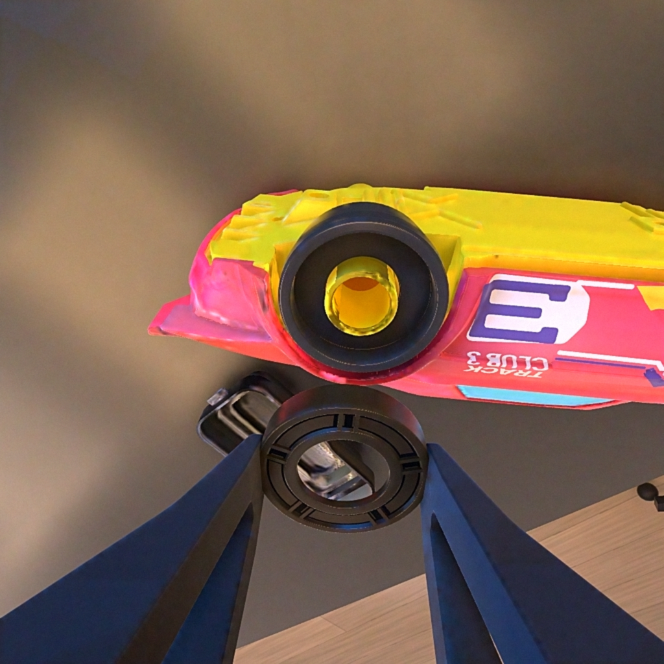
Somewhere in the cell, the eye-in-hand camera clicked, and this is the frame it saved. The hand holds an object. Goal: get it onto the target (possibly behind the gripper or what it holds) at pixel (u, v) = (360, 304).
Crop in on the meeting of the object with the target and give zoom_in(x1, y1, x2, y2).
zoom_in(240, 180, 640, 580)
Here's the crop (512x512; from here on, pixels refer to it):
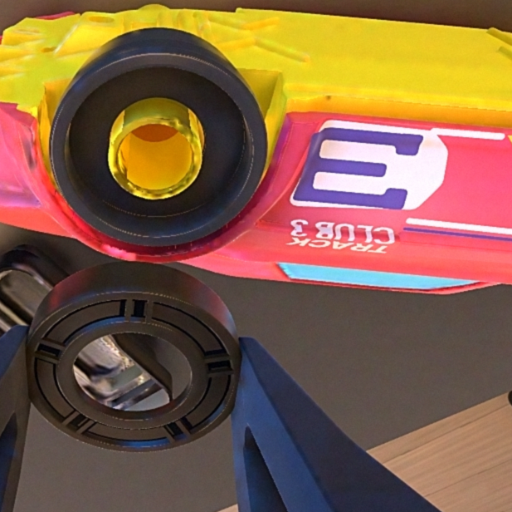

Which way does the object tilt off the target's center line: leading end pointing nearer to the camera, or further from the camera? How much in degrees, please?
further, 1°

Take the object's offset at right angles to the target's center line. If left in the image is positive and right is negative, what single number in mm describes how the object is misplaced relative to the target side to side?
+3.7 mm

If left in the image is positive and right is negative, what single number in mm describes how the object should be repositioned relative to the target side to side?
-3.7 mm

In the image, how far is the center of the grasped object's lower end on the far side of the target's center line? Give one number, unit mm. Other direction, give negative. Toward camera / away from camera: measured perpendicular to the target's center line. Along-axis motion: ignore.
22.6

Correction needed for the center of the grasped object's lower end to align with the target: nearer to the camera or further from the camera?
nearer

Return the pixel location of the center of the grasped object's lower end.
(133, 344)

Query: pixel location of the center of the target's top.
(154, 159)

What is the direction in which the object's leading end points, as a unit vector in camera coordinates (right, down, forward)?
[0.05, -0.49, 0.87]

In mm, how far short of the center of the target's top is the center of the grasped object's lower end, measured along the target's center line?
31.6 mm

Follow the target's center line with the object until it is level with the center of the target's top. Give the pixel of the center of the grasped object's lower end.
(136, 246)
